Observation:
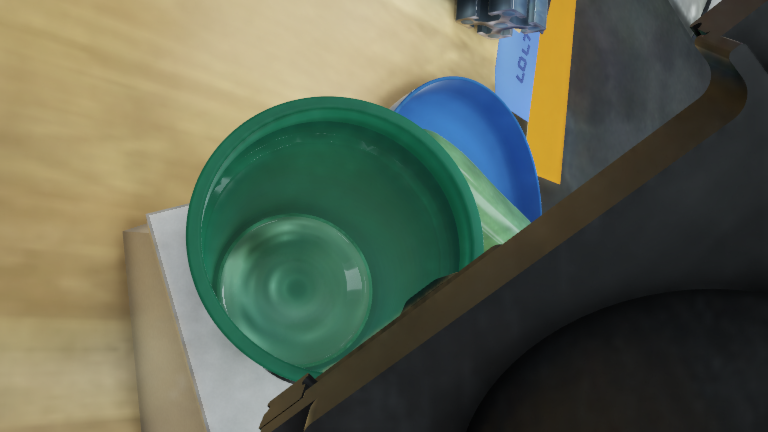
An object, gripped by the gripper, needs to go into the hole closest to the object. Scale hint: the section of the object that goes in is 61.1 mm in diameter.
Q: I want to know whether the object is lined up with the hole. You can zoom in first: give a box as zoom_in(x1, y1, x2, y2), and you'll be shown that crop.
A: zoom_in(110, 2, 540, 432)
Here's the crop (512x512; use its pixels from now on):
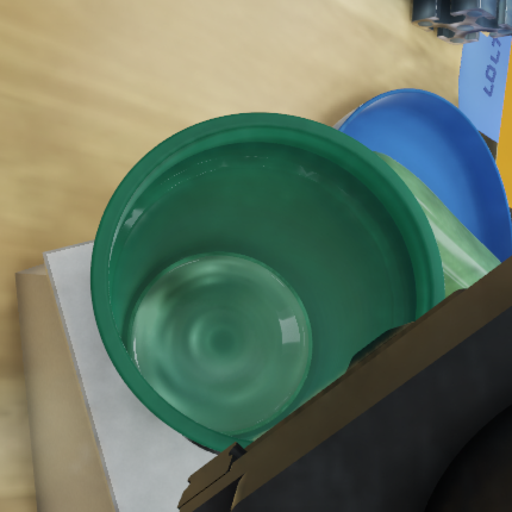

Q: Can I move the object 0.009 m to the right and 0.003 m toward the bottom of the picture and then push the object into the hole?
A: Yes. It's already straight, so go ahead.
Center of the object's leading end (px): [222, 342]
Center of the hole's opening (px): [249, 354]
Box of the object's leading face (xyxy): [127, 253, 312, 436]
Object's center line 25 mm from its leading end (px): [235, 325]
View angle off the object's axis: 13°
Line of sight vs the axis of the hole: 13°

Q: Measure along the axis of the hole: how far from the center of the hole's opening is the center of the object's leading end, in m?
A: Hard to tell when looking along the axis: roughly 0.000 to 0.013 m. A look from the side would help.
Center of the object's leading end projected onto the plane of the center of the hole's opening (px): [221, 342]
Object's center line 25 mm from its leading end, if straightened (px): [236, 328]
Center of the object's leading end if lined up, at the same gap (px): [250, 354]
